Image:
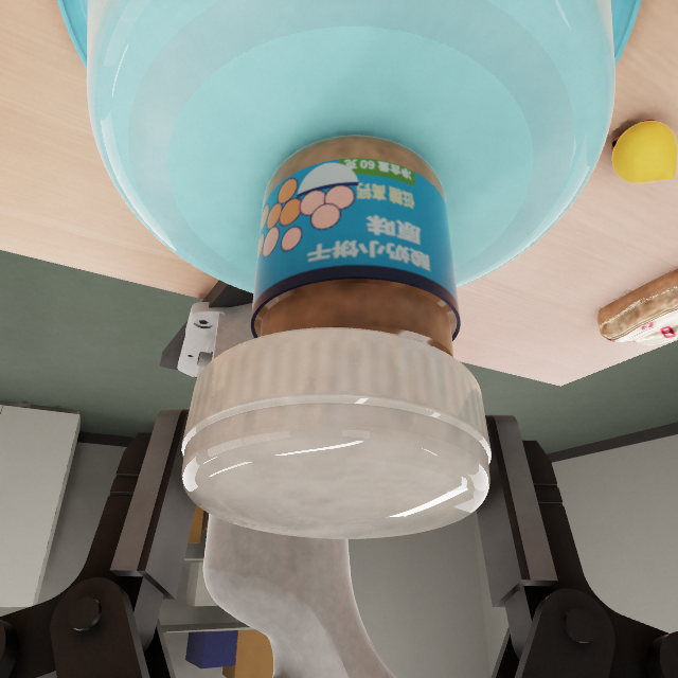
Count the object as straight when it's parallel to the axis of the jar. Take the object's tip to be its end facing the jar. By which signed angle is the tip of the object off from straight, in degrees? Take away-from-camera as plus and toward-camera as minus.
+9°
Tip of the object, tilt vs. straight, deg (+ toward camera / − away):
-9°
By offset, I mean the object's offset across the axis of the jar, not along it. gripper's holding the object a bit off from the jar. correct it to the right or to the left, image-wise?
to the right
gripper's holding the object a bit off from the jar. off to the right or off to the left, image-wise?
to the left
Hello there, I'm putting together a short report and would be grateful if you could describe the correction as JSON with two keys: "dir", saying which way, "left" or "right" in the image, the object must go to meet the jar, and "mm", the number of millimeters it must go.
{"dir": "right", "mm": 5.1}
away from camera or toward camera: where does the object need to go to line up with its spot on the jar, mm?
away from camera, 26.0 mm
